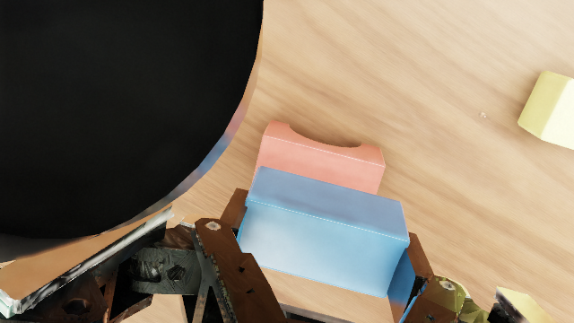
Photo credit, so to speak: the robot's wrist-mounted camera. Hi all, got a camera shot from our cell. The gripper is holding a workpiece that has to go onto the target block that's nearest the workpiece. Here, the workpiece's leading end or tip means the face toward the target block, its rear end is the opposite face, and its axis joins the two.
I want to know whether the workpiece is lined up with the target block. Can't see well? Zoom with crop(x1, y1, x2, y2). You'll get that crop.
crop(180, 60, 440, 320)
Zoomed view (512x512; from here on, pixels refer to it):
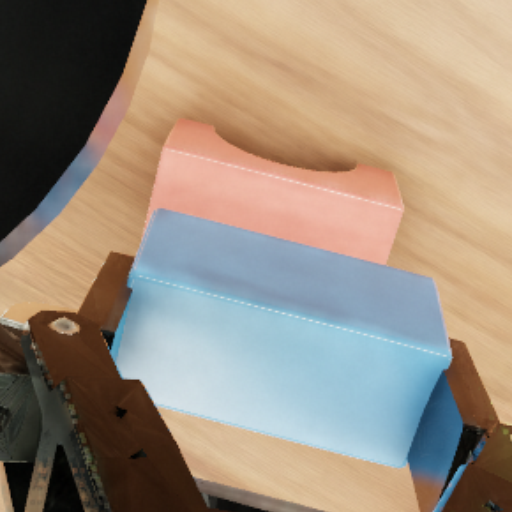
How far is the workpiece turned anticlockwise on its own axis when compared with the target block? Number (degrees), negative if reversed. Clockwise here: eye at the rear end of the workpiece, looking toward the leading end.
-1
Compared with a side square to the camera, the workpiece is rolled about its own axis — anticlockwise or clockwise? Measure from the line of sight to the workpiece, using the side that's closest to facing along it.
clockwise
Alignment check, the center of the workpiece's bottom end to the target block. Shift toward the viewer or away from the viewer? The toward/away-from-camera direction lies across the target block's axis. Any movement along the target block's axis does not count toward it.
toward
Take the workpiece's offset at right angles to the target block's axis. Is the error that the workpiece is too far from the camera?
Yes
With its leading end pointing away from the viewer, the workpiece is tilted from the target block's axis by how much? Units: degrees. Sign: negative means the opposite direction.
-7
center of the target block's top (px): (269,231)
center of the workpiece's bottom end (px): (278,296)
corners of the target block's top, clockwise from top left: (162,145), (406,206), (371,314), (138,255)
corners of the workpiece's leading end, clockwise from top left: (154,203), (437,276), (395,384), (129,315)
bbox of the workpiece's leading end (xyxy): [129, 203, 437, 384]
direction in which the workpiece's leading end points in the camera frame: [0.11, -0.42, 0.90]
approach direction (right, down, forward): [0.09, -0.31, 0.95]
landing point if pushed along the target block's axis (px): (281,241)
